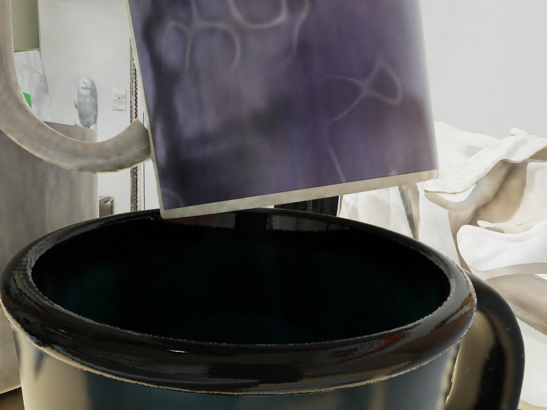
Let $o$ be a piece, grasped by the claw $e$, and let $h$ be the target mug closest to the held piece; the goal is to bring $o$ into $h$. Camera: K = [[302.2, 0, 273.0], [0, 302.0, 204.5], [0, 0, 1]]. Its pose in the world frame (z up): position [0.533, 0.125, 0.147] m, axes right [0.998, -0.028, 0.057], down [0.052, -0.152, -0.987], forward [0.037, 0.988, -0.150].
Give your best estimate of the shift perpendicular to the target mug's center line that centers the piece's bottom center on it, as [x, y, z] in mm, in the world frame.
[-11.1, -7.4, 0.0]

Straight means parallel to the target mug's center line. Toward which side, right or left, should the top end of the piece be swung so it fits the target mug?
right

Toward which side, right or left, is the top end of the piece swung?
left

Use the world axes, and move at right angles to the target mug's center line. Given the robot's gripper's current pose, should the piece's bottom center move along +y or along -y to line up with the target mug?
-y

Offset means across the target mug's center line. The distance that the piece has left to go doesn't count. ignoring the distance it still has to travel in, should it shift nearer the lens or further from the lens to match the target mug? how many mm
nearer the lens, 7.9 mm

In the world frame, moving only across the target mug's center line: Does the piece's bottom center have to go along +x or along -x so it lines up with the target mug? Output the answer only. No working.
-x

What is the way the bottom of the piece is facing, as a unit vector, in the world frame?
[0.20, -0.12, -0.97]

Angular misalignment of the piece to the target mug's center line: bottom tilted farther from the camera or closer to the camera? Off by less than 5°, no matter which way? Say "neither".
closer

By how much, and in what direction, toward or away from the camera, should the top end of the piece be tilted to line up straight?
6° toward the camera

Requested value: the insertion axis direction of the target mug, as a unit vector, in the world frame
[0.00, 0.00, -1.00]
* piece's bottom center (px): (295, 197)
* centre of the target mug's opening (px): (254, 237)
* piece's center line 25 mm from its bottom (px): (282, 112)
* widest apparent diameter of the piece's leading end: 281 px
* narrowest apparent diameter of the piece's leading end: 8 px
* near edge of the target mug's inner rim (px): (222, 340)
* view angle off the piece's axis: 89°
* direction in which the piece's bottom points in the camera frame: [0.15, 0.99, 0.04]
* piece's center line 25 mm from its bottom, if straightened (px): (301, 109)
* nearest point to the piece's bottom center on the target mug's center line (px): (256, 199)
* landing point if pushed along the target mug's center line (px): (292, 233)
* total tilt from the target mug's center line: 14°
